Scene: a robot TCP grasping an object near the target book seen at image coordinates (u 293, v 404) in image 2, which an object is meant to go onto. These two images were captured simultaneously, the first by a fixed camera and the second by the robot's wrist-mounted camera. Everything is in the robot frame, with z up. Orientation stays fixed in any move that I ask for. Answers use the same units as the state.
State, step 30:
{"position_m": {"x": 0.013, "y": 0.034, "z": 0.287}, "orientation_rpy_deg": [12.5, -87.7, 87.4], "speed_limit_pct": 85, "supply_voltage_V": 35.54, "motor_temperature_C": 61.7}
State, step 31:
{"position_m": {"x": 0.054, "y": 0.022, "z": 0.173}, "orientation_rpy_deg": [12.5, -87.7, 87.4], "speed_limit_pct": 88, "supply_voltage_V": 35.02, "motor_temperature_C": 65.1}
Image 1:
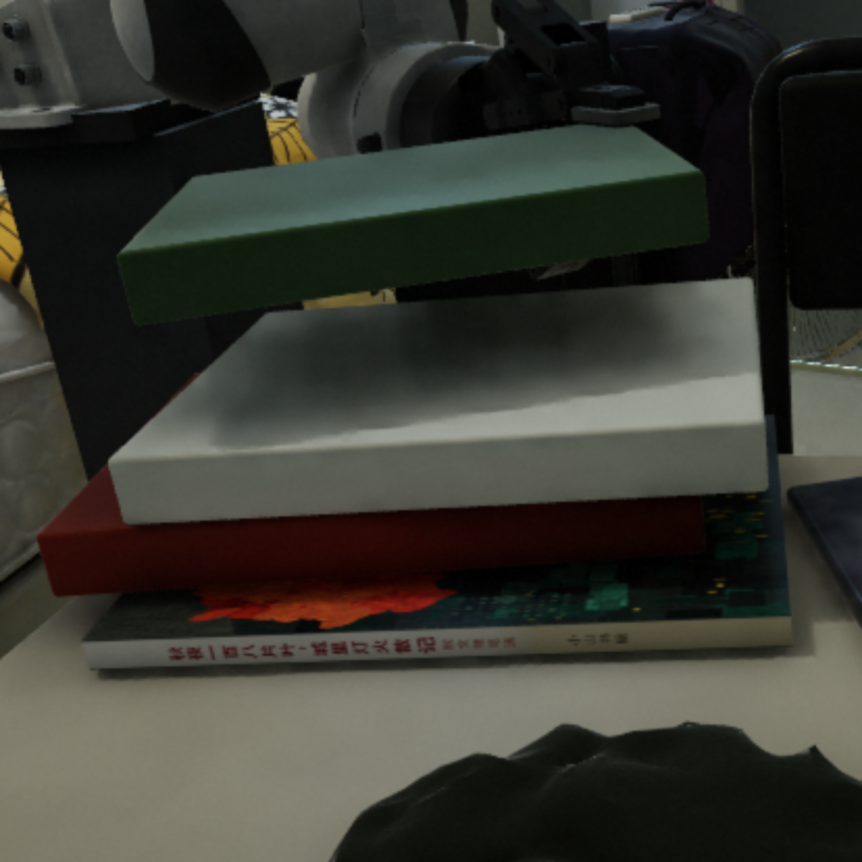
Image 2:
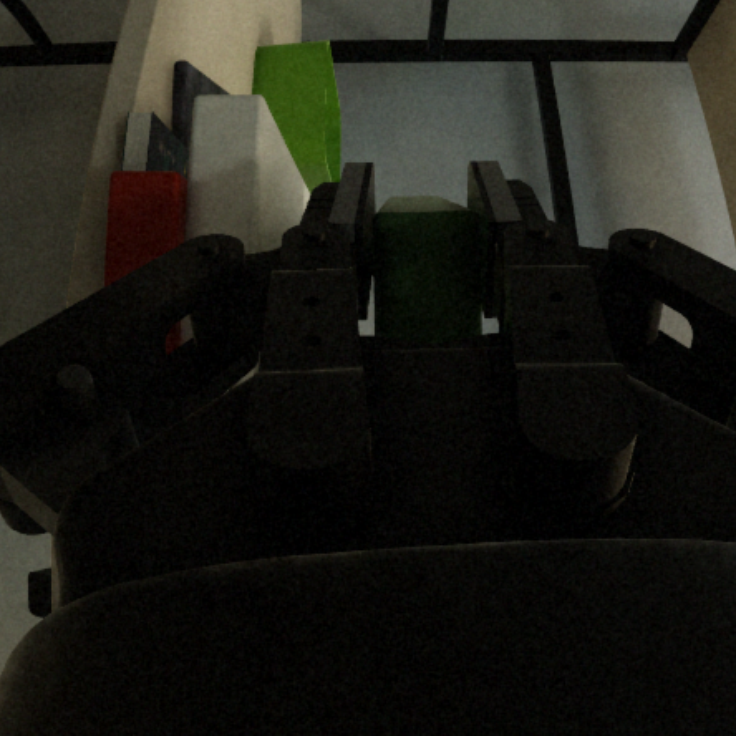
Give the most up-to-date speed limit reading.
88%
